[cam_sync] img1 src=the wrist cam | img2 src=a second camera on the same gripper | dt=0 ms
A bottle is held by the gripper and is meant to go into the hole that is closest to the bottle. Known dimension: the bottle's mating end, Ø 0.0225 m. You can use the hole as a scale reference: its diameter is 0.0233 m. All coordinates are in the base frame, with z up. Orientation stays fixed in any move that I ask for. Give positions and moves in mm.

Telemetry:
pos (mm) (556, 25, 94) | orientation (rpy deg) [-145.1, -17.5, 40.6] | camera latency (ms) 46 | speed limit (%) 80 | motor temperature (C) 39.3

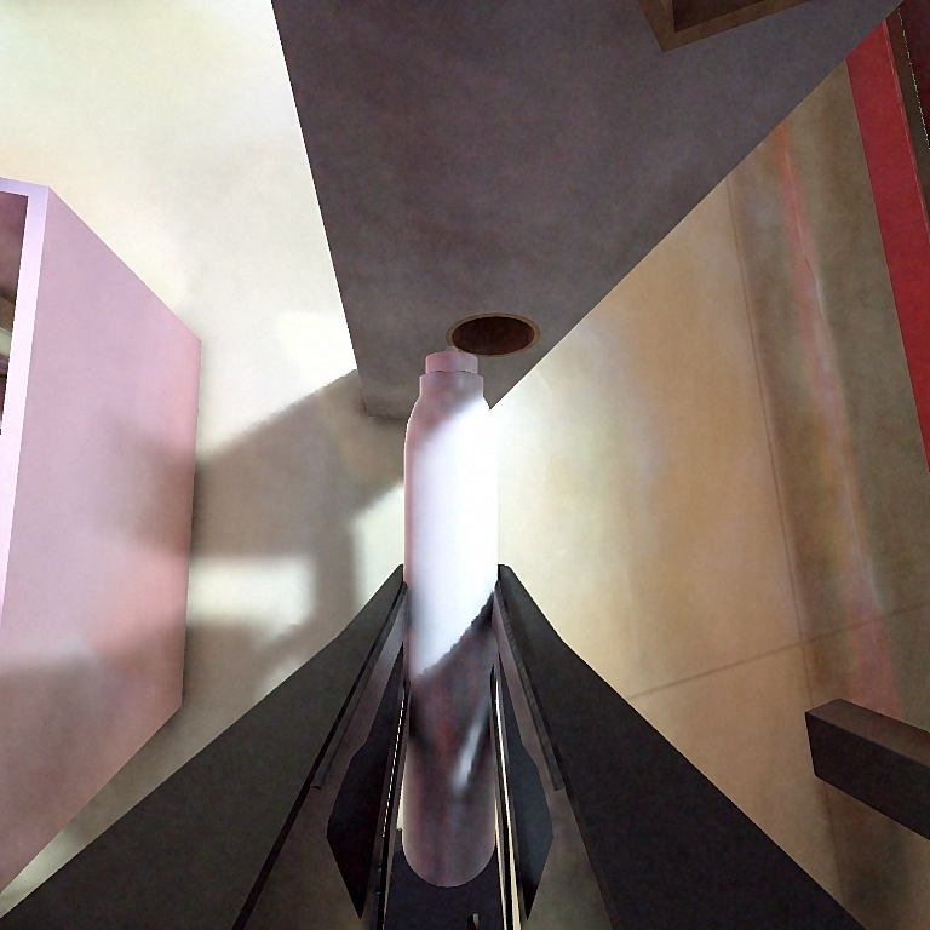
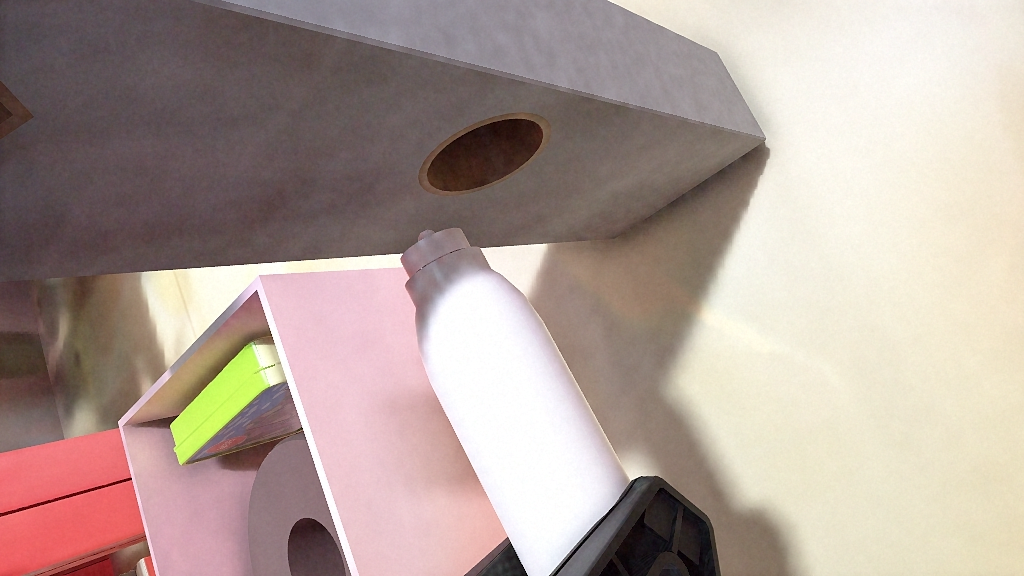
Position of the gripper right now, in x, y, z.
(556, 25, 94)
